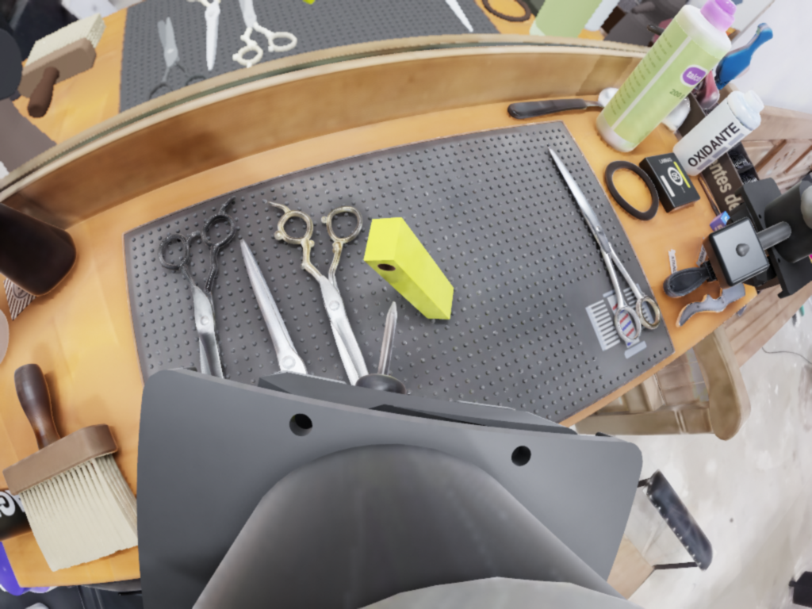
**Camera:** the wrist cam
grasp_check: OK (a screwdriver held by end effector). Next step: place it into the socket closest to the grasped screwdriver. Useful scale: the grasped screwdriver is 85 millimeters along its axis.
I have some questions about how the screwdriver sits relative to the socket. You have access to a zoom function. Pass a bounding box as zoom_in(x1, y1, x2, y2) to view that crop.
zoom_in(330, 250, 460, 380)
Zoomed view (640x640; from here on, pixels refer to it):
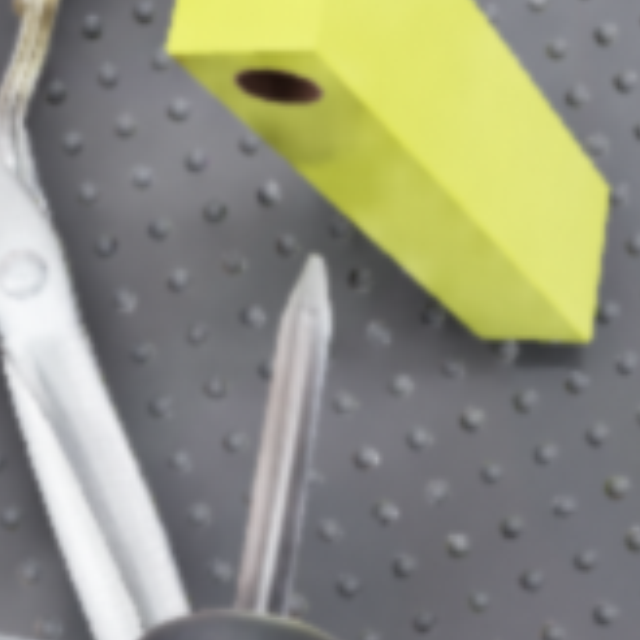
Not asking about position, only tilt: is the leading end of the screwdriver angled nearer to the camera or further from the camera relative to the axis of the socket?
Further
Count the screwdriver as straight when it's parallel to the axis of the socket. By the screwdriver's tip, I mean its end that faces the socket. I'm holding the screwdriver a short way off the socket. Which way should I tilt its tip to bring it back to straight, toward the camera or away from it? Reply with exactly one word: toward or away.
toward
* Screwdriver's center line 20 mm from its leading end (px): (286, 449)
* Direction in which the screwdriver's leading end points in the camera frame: [0.13, -0.90, 0.42]
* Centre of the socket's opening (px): (278, 86)
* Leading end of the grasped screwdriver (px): (316, 257)
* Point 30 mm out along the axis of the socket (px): (225, 375)
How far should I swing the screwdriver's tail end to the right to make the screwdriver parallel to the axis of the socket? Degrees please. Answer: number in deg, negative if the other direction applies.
0
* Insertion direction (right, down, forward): [0.15, -0.95, 0.28]
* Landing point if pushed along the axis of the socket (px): (343, 99)
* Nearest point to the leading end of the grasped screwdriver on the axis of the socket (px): (249, 245)
